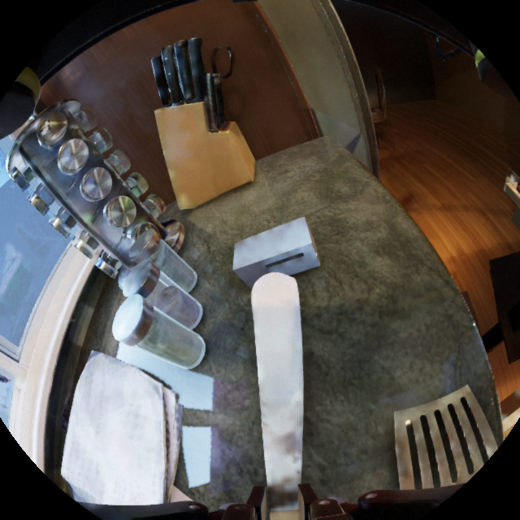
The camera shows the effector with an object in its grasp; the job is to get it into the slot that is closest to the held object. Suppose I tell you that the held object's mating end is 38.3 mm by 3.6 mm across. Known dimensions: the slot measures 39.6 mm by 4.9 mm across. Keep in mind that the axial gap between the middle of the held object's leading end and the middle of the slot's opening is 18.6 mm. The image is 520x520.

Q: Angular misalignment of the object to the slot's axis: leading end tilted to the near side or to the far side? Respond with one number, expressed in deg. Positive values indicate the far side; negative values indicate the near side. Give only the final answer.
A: 1
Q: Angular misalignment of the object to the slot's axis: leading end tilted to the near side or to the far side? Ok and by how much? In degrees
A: 1 degree to the far side
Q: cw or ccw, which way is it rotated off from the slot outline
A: cw
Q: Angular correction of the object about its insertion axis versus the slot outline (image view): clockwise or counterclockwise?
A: counterclockwise
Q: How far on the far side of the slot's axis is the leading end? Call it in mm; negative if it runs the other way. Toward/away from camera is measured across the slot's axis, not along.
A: -6
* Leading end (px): x=273, y=273
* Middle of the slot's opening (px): x=284, y=260
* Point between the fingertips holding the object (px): x=281, y=498
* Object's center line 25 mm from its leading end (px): x=275, y=297
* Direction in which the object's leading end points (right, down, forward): [-0.02, -0.73, 0.68]
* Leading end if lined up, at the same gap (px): x=285, y=276
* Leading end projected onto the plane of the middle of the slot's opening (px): x=272, y=257
